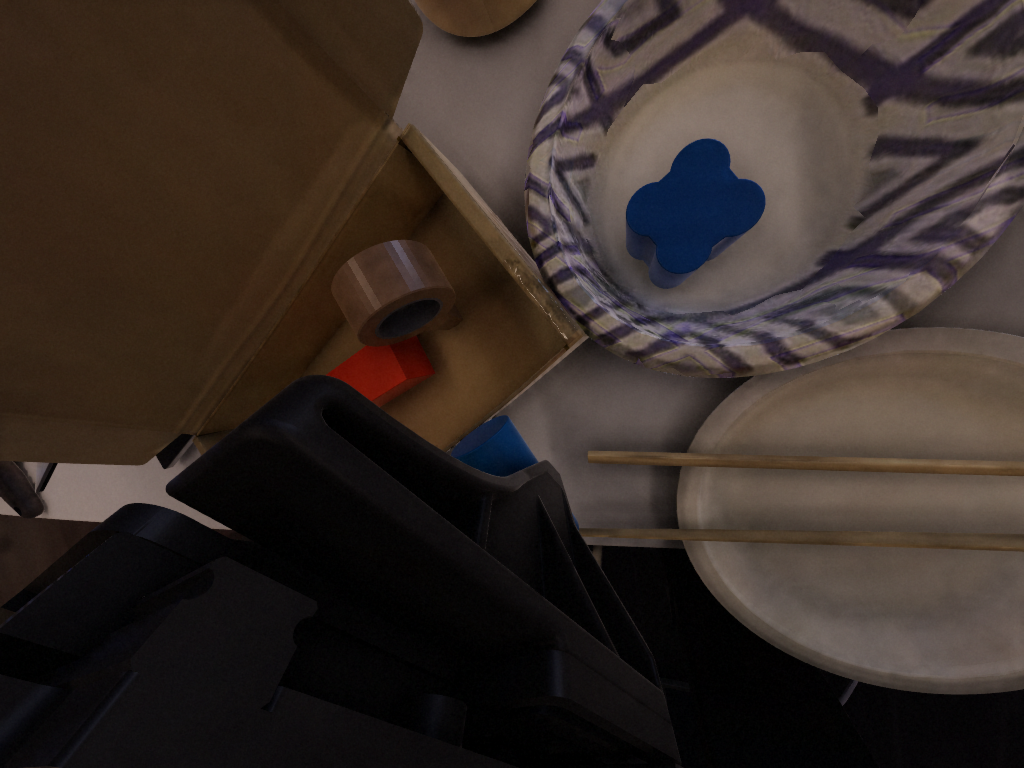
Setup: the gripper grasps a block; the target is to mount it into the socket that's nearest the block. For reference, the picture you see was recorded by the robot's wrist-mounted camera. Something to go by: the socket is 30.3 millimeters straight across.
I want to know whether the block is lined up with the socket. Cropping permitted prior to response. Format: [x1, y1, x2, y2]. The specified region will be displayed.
[270, 240, 560, 530]
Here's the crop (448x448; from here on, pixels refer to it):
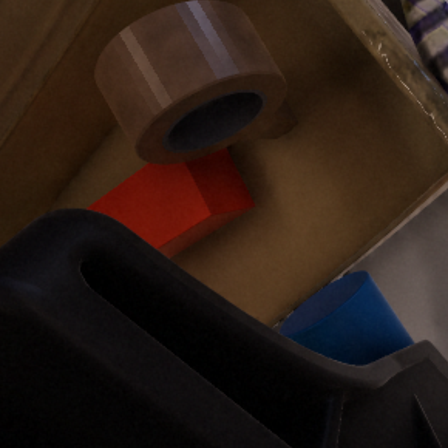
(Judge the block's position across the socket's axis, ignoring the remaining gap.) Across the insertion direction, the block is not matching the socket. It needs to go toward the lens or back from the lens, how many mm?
Back from the lens, 8.6 mm.
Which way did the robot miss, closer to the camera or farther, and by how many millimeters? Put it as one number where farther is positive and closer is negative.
-8.6 mm
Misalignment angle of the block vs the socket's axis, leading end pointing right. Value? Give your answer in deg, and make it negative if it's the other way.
-4.2
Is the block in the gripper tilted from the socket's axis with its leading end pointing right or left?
Left
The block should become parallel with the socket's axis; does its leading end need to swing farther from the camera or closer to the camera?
Farther
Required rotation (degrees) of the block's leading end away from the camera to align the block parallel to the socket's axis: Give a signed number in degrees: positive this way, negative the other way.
11.3
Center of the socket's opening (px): (216, 122)
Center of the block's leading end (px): (323, 301)
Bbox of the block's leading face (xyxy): [278, 269, 368, 336]
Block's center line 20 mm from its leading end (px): (362, 358)
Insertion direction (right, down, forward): [-0.51, -0.86, 0.04]
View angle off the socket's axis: 68.6°
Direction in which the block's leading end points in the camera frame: [-0.54, -0.83, -0.16]
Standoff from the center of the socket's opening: 61.5 mm
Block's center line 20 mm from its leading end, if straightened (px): (360, 364)
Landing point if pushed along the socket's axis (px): (212, 111)
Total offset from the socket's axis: 8.6 mm
